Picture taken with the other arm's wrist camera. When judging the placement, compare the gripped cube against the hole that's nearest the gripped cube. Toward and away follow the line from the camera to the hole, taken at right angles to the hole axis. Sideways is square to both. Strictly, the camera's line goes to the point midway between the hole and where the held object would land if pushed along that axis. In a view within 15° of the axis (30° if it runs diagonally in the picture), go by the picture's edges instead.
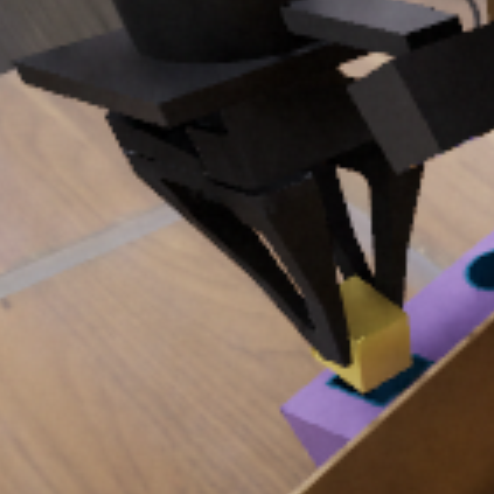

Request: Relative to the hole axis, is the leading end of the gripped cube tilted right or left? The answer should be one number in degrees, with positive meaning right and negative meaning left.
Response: -16
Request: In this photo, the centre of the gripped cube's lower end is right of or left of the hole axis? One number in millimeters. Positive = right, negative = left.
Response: -3.6
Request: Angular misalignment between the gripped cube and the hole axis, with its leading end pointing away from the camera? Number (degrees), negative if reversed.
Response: 12
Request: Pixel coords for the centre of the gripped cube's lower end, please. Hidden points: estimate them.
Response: (362, 361)
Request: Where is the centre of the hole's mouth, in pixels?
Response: (379, 372)
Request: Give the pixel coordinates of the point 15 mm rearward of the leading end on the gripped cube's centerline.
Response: (359, 330)
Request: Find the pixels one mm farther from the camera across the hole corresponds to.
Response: 1.6
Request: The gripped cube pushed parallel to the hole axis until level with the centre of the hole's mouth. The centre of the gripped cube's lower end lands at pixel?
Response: (372, 378)
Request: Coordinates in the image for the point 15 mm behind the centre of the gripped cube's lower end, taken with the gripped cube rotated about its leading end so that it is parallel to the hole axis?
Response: (345, 327)
